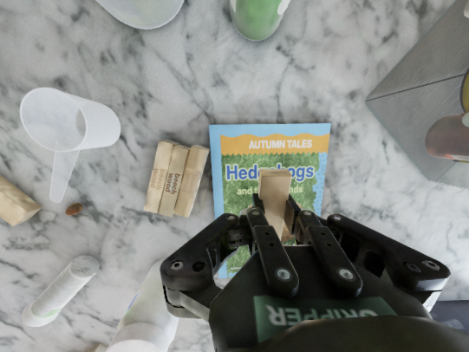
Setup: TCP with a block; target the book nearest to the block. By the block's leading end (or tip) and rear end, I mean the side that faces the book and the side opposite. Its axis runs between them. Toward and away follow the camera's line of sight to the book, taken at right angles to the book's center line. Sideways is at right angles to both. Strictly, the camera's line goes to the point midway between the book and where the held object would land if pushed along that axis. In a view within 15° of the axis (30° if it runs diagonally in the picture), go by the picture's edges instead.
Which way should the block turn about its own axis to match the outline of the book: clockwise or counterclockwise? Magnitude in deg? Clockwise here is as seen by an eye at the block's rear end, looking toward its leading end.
Counterclockwise, 2.0 degrees
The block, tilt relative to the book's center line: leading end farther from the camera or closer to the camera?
Closer
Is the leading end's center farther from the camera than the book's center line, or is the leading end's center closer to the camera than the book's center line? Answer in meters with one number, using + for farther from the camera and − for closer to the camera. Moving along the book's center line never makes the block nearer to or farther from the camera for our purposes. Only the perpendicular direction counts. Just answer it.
-0.0219
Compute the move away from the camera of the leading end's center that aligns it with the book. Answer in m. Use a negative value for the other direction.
0.0219
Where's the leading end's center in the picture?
(269, 203)
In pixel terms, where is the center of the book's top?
(269, 209)
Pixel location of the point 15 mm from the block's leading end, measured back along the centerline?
(271, 213)
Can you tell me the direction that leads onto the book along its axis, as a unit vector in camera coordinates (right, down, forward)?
[-0.07, -0.27, 0.96]
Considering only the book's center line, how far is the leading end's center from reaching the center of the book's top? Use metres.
Can't tell exactly at this size: roughly 0.0170 to 0.0400 m. A closer look would help.
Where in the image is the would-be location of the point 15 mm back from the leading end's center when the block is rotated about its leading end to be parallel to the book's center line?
(273, 209)
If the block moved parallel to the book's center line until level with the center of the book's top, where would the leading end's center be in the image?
(262, 193)
